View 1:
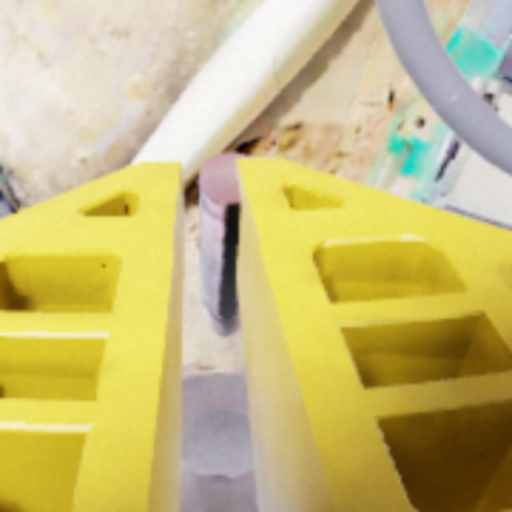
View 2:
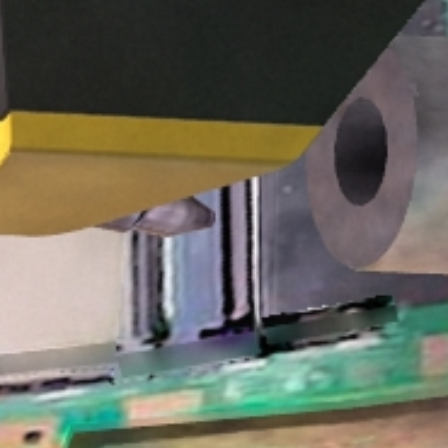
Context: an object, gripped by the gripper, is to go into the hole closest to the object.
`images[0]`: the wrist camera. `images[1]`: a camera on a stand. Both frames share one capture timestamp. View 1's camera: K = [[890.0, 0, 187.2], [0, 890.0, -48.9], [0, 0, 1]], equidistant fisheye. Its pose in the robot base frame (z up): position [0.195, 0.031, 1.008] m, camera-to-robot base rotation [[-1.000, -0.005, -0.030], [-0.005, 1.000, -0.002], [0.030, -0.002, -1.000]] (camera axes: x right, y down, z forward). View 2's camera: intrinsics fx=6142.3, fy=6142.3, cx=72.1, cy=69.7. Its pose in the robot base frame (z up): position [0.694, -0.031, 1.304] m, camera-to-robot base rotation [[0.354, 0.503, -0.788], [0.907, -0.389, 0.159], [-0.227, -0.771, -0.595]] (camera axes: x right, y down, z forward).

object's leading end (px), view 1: [225, 332]
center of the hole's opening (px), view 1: [221, 443]
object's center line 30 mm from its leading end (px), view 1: [230, 213]
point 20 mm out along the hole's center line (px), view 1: [228, 369]
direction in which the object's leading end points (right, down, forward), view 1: [0.01, 0.77, 0.64]
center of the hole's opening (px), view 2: [360, 151]
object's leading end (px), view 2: [210, 218]
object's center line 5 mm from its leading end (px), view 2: [172, 211]
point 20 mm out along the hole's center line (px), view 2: [195, 143]
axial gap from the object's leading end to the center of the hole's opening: 15.4 mm
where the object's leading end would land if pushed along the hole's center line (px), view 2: [336, 224]
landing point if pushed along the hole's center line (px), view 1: [219, 390]

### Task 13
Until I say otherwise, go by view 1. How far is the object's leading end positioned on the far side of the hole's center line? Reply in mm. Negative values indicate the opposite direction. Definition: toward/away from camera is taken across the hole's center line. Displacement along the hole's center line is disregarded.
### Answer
9.2

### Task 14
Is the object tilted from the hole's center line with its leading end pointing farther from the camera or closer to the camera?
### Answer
farther

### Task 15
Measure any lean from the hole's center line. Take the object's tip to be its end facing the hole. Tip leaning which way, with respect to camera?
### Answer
Away from the camera.
